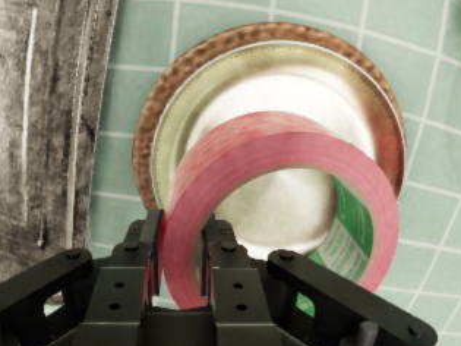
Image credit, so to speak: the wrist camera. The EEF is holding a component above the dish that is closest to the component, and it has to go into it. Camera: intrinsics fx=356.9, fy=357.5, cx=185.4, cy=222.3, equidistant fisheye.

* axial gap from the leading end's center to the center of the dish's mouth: 10.6 mm
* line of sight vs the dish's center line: 23°
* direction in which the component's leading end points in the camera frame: [0.00, -0.46, 0.89]
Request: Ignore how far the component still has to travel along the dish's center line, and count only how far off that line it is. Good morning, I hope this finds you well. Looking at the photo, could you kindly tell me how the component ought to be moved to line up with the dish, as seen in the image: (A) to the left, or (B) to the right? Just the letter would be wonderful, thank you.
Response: B
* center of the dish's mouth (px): (283, 178)
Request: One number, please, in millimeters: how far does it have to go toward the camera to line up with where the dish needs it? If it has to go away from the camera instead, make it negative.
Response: +11.5 mm
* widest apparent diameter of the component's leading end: 196 px
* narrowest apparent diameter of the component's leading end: 176 px
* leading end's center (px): (267, 211)
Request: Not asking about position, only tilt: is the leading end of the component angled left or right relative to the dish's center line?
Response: left
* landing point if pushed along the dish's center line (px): (266, 202)
